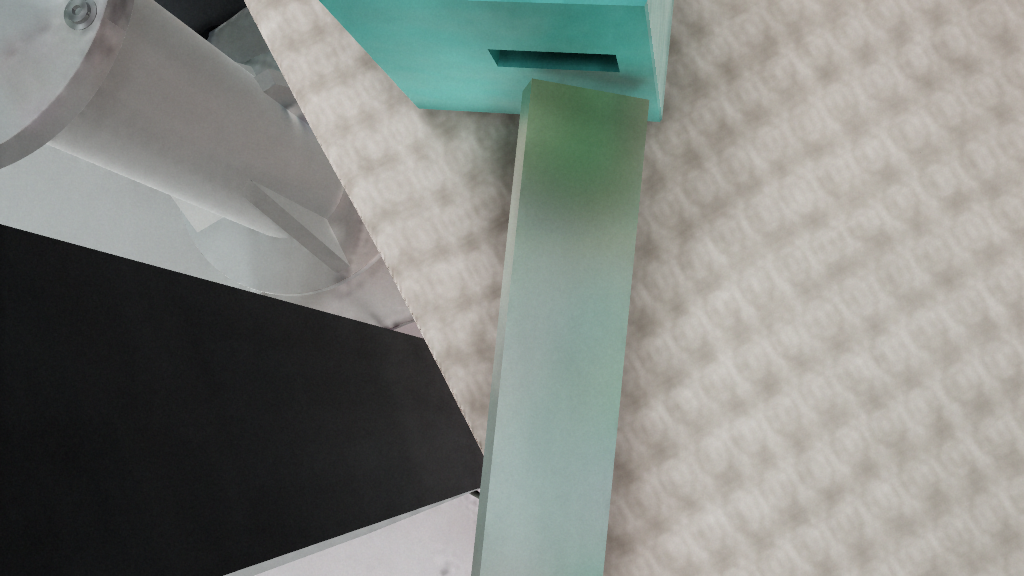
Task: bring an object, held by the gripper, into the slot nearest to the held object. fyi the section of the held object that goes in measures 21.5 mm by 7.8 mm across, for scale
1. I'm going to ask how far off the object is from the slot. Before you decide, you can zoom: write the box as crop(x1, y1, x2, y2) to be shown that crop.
crop(320, 0, 880, 560)
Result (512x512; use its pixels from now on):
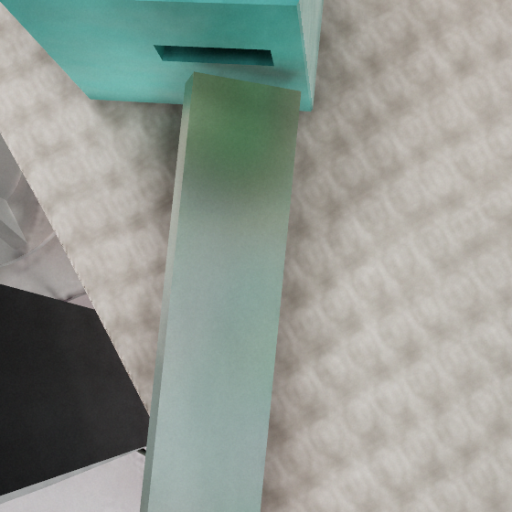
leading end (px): (242, 86)
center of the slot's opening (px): (214, 55)
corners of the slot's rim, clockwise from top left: (153, 45), (270, 49), (274, 65), (162, 60)
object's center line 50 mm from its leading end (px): (217, 342)
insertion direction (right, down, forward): [0.11, -0.99, 0.11]
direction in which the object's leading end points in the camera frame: [0.11, -0.99, 0.10]
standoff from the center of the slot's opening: 4.2 mm
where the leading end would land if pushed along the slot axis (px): (245, 65)
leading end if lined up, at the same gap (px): (212, 76)
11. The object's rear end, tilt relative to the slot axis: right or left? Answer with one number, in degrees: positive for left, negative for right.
-0.4
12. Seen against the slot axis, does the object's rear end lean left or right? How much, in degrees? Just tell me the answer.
right, 0.4°
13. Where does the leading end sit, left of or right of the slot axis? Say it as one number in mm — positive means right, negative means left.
6.1
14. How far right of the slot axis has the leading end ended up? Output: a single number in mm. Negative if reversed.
6.1
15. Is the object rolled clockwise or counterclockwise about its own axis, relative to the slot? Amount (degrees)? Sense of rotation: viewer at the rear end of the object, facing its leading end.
clockwise, 22.7°
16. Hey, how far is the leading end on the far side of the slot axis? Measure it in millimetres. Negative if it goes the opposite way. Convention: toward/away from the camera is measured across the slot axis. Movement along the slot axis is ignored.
3.9
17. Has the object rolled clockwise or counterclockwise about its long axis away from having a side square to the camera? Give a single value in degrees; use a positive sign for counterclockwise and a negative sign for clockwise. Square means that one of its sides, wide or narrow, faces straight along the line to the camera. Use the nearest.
-14.3
